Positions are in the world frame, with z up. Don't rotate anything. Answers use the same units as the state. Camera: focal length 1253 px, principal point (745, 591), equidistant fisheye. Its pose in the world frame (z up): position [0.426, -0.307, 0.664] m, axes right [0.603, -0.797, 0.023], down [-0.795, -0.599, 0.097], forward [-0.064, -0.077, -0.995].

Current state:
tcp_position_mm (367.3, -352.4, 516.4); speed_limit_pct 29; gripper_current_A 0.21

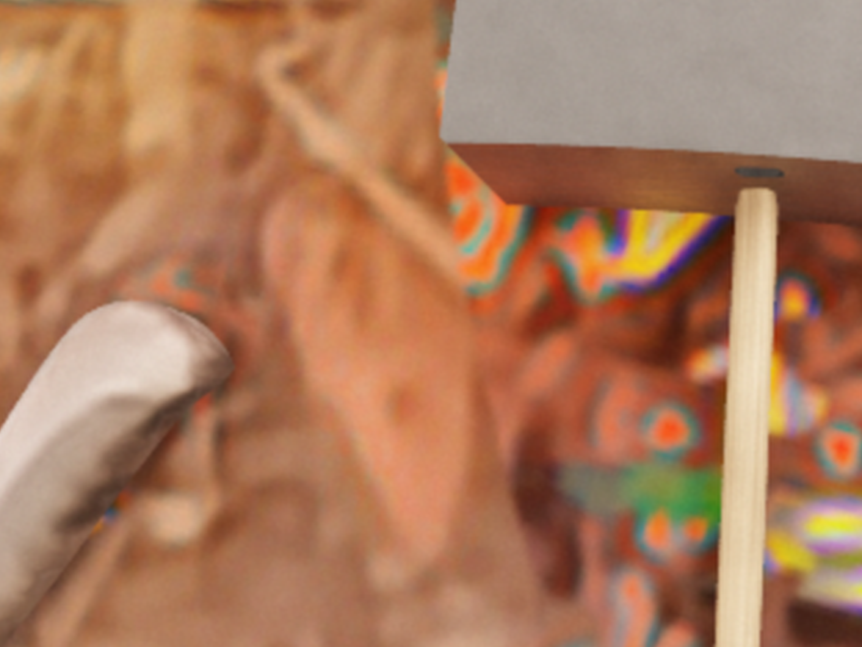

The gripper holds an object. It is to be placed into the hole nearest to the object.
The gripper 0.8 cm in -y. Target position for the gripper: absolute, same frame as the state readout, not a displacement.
(367.3, -360.4, 516.4)

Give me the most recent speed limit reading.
29%
